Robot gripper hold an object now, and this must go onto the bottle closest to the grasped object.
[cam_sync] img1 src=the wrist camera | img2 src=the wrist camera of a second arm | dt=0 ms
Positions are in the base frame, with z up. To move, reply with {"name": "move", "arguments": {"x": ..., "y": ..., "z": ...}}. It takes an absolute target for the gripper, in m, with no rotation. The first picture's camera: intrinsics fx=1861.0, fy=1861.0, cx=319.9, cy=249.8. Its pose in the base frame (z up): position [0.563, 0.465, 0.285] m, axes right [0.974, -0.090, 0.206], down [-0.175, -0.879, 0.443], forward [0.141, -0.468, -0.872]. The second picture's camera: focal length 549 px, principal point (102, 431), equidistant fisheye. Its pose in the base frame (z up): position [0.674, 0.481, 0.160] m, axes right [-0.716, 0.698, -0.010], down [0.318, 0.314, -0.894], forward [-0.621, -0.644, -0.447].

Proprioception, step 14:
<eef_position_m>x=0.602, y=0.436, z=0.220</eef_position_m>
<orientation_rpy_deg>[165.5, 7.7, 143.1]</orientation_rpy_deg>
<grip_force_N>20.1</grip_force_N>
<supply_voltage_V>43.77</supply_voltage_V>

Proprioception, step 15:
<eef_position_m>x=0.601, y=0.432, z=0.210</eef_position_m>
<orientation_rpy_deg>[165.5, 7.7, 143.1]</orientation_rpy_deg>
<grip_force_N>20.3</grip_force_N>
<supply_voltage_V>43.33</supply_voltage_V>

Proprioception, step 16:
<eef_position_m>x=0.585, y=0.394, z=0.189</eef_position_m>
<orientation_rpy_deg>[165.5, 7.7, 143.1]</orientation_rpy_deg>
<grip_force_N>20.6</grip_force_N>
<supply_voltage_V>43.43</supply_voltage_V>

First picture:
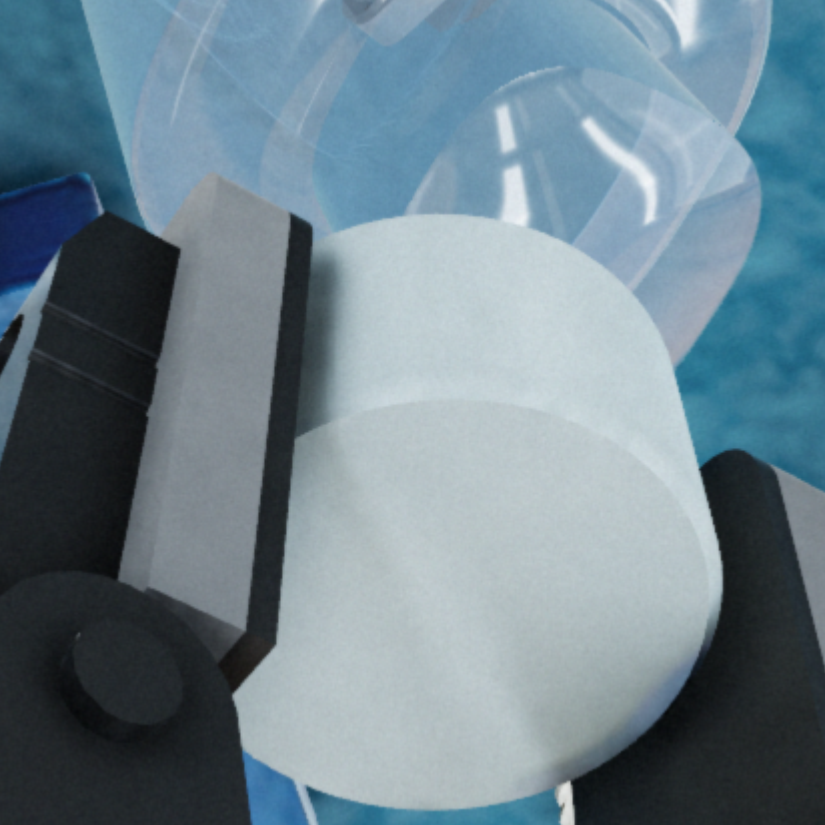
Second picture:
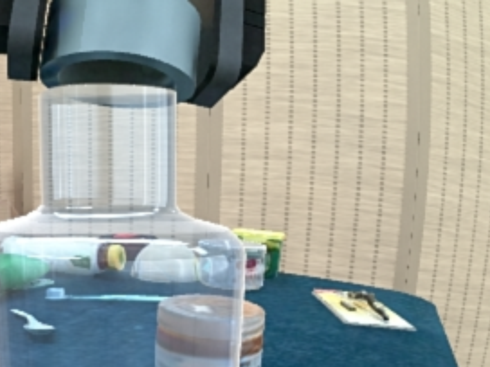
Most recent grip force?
20.6 N
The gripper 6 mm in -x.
{"name": "move", "arguments": {"x": 0.579, "y": 0.394, "z": 0.189}}
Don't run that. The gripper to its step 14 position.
{"name": "move", "arguments": {"x": 0.602, "y": 0.436, "z": 0.220}}
